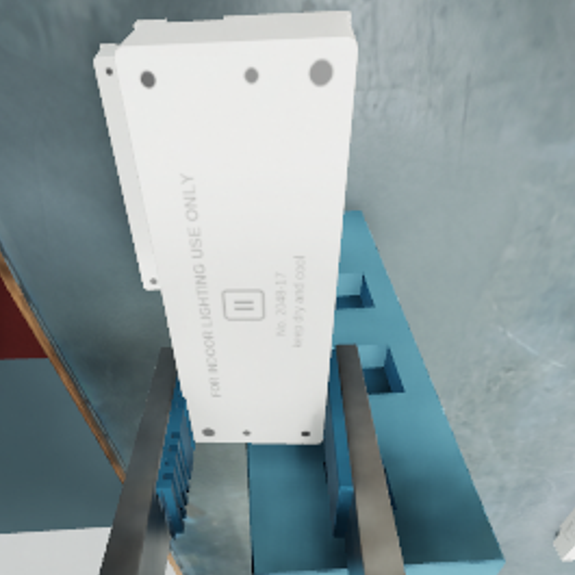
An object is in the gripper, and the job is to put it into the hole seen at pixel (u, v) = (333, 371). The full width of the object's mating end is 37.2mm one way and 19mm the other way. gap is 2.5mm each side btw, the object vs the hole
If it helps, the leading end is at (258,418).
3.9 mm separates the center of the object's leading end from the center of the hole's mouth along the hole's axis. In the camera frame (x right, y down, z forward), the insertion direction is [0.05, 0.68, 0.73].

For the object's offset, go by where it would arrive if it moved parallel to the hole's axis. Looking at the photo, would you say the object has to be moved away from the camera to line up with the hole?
Yes
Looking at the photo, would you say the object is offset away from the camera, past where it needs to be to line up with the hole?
No
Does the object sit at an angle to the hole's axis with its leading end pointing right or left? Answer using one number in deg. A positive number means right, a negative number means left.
0
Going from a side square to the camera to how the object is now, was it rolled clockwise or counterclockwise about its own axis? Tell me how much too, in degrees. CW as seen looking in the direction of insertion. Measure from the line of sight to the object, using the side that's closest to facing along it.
5° clockwise
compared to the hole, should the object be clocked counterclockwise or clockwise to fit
counterclockwise
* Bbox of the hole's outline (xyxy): [267, 343, 405, 400]
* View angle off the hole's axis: 47°
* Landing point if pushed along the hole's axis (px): (258,427)
